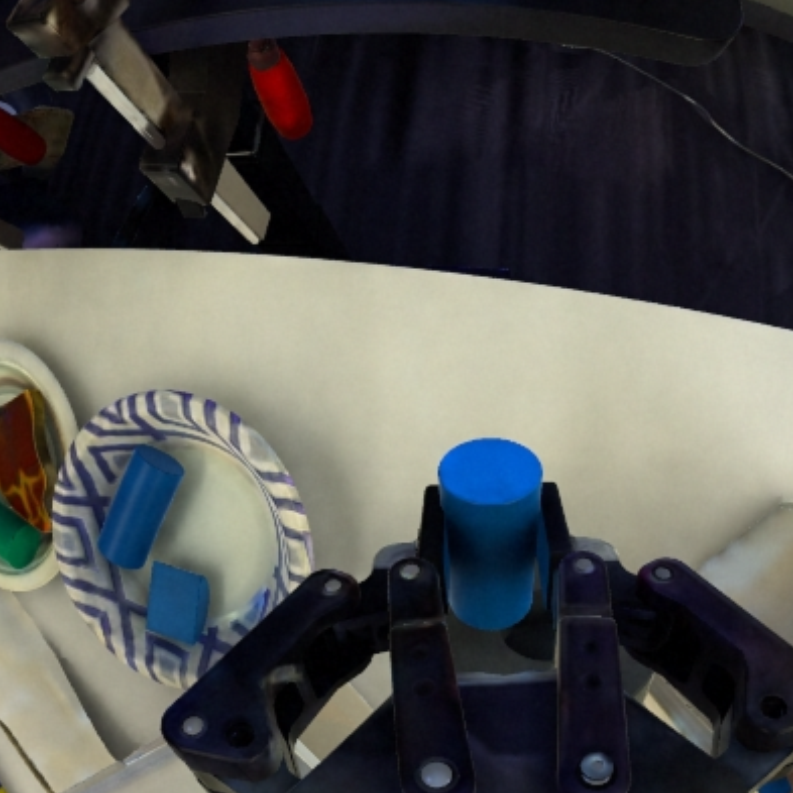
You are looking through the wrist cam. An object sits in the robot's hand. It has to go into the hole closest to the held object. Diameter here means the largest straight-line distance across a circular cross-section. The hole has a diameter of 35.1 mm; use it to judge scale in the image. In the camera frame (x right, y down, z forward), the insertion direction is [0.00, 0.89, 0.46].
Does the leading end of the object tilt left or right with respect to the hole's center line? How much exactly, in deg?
Left, 1°
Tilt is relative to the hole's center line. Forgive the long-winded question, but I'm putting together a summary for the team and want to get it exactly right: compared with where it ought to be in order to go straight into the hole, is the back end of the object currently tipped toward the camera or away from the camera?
Toward
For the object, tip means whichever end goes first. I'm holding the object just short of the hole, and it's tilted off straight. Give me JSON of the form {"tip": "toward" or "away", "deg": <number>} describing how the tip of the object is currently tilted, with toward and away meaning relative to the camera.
{"tip": "away", "deg": 5}
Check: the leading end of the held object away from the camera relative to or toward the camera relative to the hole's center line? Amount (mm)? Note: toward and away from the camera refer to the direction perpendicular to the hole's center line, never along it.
Toward, 1.4 mm
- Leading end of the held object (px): (490, 596)
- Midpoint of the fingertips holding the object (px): (491, 507)
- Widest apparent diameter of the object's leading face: 83 px
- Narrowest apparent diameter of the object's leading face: 65 px
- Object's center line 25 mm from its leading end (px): (490, 551)
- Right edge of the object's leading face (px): (532, 598)
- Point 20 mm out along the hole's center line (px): (547, 588)
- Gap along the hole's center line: 16.5 mm
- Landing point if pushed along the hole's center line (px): (491, 625)
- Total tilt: 5°
